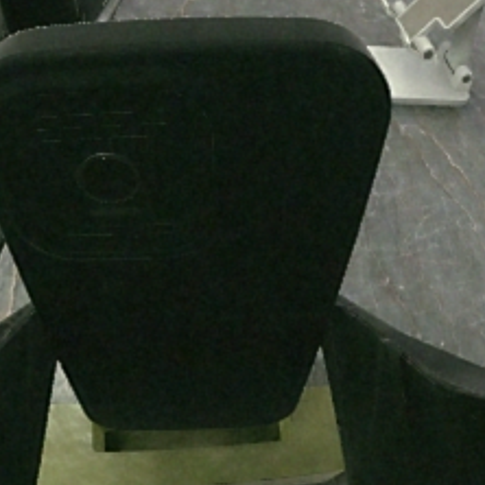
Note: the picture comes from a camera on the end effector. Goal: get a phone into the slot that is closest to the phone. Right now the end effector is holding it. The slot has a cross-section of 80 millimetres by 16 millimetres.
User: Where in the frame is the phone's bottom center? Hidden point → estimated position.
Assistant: [191, 416]
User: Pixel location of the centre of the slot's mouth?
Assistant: [191, 429]
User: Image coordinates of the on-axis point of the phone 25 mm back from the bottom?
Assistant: [189, 389]
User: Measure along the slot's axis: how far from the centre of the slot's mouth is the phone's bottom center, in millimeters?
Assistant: Hard to tell when looking along the axis: about 0 to 21 mm. A look from the side would settle it.
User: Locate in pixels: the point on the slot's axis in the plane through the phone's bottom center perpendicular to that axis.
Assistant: [191, 423]
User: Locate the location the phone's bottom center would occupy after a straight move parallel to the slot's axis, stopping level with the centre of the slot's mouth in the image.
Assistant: [191, 422]
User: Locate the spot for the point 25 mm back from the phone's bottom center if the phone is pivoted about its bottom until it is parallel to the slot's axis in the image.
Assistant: [190, 398]
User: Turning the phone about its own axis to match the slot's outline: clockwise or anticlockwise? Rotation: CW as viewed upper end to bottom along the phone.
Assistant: Anticlockwise
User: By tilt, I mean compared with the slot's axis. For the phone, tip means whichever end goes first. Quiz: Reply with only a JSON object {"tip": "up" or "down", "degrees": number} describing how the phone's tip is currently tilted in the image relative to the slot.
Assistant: {"tip": "down", "degrees": 7.5}
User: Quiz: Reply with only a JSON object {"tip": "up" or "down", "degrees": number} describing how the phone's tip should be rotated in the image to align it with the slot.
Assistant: {"tip": "up", "degrees": 7.5}
